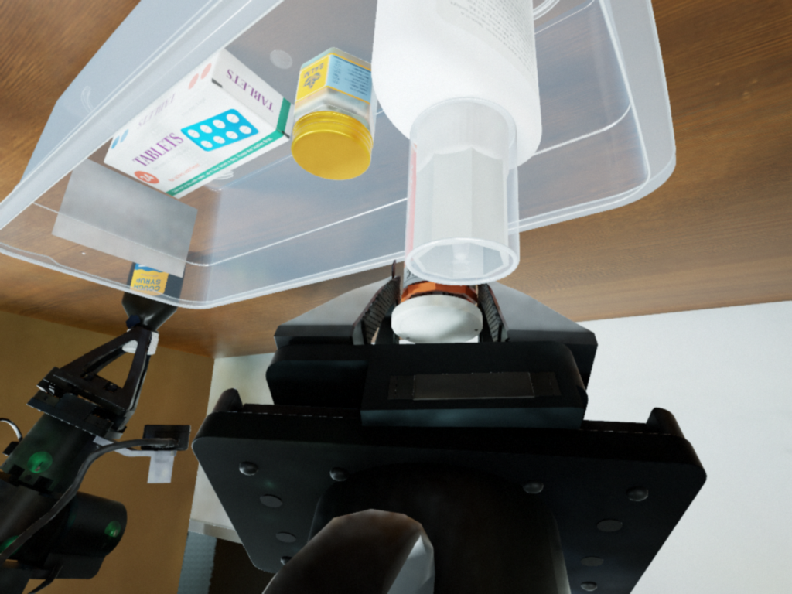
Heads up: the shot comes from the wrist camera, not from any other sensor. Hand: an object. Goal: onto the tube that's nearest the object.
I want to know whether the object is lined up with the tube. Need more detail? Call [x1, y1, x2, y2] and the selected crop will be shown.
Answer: [350, 230, 510, 390]
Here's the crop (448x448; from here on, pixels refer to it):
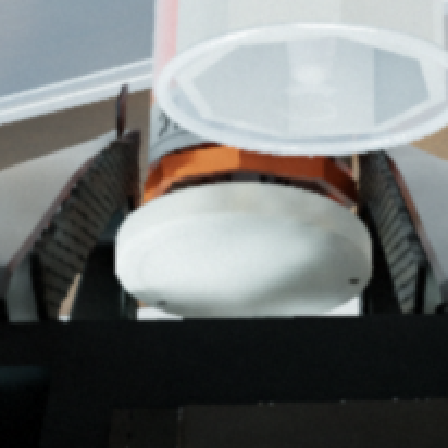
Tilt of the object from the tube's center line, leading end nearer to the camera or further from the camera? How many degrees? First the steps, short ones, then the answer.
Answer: Leading end at [242, 243]
10 mm back along its center line: [242, 310]
If it were straight, that would be at [240, 315]
The difference has a component of 3.2 px nearer to the camera
At about 1.79 px/mm, that's 3.2 / 1.79 = 1.8 mm
Its tail end leans asin(1.8 / 10) = 10° that way, so its leading end points further from the camera
Answer: Further, 10 deg
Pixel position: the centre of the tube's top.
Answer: [248, 204]
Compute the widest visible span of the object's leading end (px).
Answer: 253 px
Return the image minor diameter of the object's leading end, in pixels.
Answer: 115 px
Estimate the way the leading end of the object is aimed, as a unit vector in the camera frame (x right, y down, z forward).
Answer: [0.05, -0.87, 0.49]
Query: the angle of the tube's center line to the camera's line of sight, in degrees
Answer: 71 deg
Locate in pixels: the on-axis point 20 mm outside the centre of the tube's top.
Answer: [244, 350]
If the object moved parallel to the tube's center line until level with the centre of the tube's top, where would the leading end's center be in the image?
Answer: [243, 209]
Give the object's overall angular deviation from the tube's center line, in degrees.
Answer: 10 deg
